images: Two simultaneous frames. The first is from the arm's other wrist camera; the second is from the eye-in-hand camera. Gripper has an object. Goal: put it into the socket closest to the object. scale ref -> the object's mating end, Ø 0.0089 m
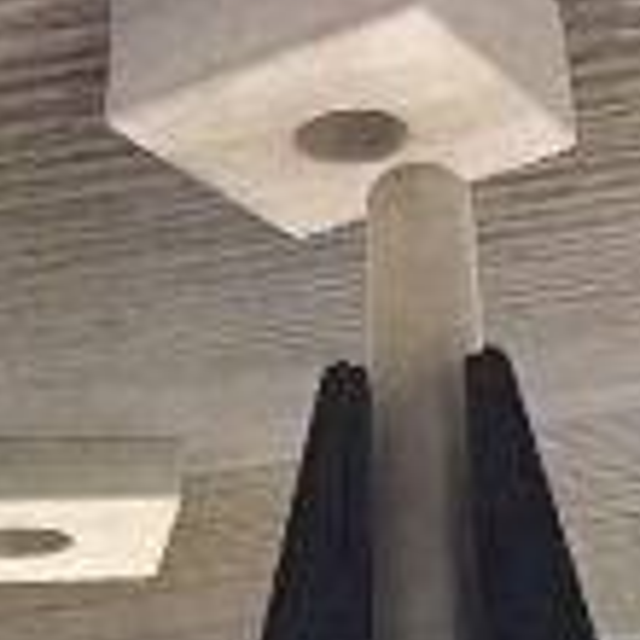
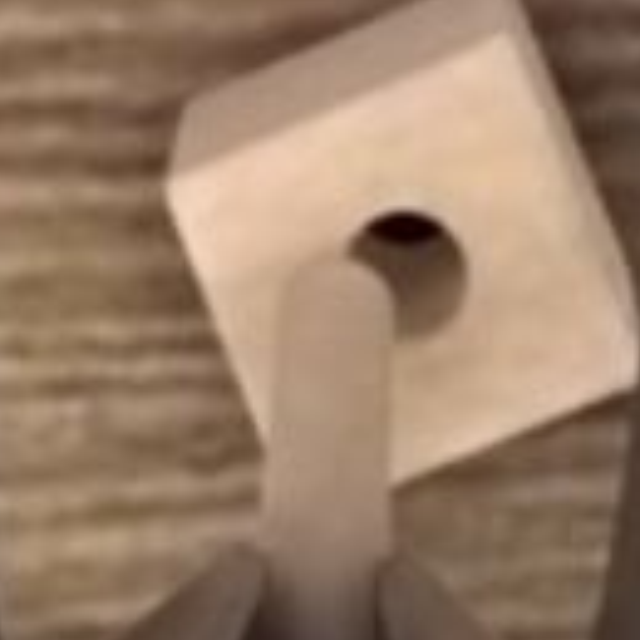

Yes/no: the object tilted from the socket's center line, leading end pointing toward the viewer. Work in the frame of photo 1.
no
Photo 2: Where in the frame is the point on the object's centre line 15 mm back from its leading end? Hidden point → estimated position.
[325, 482]
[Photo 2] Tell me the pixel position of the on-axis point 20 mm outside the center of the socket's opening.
[403, 433]
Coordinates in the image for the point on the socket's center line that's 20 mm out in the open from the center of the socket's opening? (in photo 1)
[363, 367]
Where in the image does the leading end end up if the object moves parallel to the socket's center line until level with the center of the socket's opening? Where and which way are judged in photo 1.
[414, 139]
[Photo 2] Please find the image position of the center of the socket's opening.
[404, 279]
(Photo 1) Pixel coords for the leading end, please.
[418, 195]
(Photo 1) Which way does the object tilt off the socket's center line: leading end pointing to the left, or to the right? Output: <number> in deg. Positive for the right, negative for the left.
+1
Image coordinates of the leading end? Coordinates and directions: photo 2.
[336, 301]
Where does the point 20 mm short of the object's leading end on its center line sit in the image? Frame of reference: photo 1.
[427, 391]
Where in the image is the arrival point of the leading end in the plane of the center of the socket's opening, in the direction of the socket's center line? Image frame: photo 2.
[338, 264]
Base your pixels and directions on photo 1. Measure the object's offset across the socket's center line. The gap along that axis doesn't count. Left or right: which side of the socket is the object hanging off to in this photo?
right
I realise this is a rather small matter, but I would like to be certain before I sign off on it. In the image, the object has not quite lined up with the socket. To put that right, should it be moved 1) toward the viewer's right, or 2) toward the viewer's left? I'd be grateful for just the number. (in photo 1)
2
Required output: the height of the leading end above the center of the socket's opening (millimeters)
5.4
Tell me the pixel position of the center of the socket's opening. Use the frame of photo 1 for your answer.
[352, 140]
